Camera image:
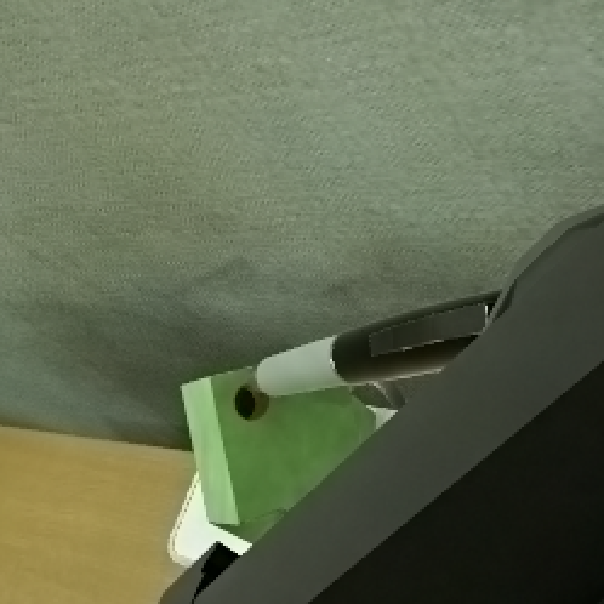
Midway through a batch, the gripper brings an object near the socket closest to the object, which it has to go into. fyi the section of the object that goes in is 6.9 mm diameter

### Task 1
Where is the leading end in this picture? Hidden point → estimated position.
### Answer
[250, 382]

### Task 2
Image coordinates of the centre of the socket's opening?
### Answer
[252, 401]

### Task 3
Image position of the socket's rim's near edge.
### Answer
[235, 405]

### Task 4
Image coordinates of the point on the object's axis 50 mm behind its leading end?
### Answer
[322, 364]

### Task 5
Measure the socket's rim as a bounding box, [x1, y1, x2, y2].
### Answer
[235, 383, 268, 419]

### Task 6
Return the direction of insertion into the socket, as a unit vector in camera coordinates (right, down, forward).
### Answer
[-0.48, 0.30, 0.82]

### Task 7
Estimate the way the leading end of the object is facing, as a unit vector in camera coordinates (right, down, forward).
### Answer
[-0.48, 0.29, 0.83]

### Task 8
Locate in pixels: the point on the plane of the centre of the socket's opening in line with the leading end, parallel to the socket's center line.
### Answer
[247, 382]

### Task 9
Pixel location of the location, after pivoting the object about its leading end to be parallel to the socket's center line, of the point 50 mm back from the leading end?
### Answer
[323, 362]

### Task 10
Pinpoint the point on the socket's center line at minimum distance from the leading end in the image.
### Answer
[255, 400]
